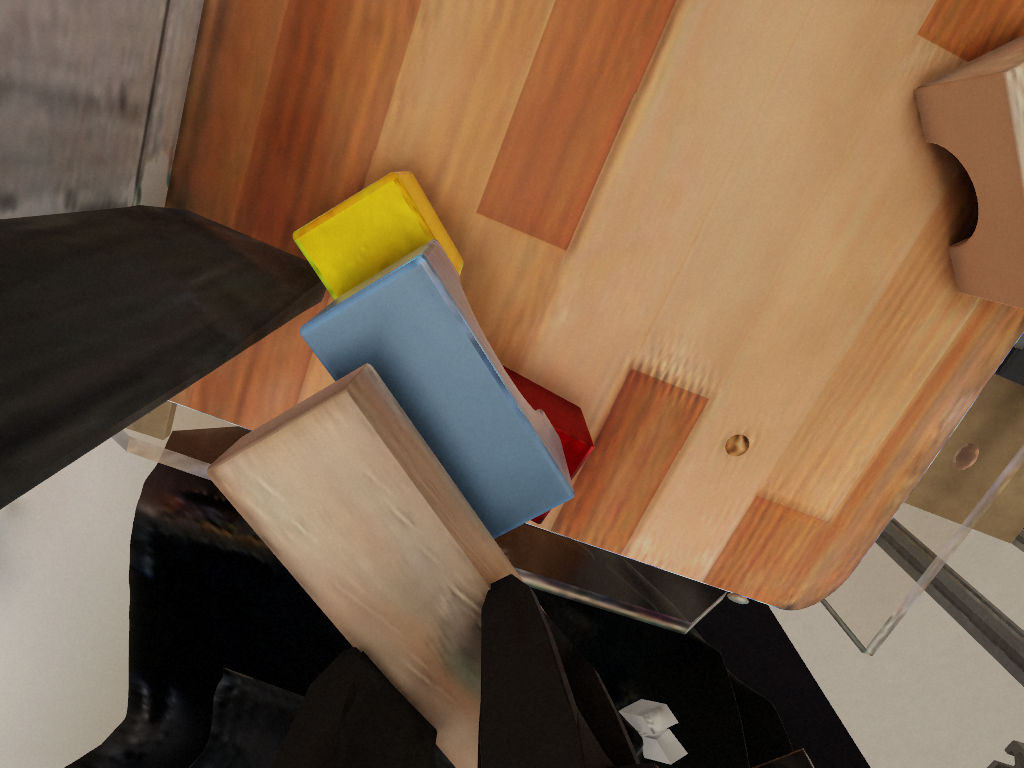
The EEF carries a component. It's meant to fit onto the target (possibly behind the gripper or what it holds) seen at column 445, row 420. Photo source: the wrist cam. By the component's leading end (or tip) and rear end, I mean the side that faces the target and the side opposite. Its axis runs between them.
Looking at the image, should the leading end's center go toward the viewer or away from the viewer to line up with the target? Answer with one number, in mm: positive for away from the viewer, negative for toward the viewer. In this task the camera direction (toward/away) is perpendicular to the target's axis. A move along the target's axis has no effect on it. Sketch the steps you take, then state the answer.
Leading end at [441, 578], target at [445, 420]
Gap along the axis ≈ 12.4 mm
Pushed straight on, it lands at [446, 541]
Its miss has a component of 119.6 px away from the viewer
Scale that way ≈ 4.1 px/mm
Offset = 119.6 / 4.1 = 29.2 mm
Answer: -29.2
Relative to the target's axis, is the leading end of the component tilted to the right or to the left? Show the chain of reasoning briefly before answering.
Leading end at [441, 578]
10 mm back along its center line: [433, 613]
If it were straight, that would be at [437, 613]
The difference has a component of 3.4 px to the left
At about 5.38 px/mm, that's 3.4 / 5.38 = 0.6 mm
Its rear end leans asin(0.6 / 10) = 3° that way, so its leading end points to the right
Answer: right
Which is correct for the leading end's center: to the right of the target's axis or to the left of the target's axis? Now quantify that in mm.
right, 4.1 mm
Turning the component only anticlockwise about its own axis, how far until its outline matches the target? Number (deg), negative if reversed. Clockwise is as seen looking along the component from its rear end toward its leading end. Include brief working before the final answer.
Across its leading end, its midline runs from [384, 606] to [501, 548]
Matched to the target, that would run from [383, 605] to [501, 549]
So it's rolled about 1° anticlockwise
Answer: -1
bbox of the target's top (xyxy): [293, 251, 578, 558]
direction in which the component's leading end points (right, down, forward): [0.03, -0.33, 0.94]
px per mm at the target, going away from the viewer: 4.5
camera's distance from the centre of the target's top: 11.9 cm
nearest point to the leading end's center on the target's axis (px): [439, 447]
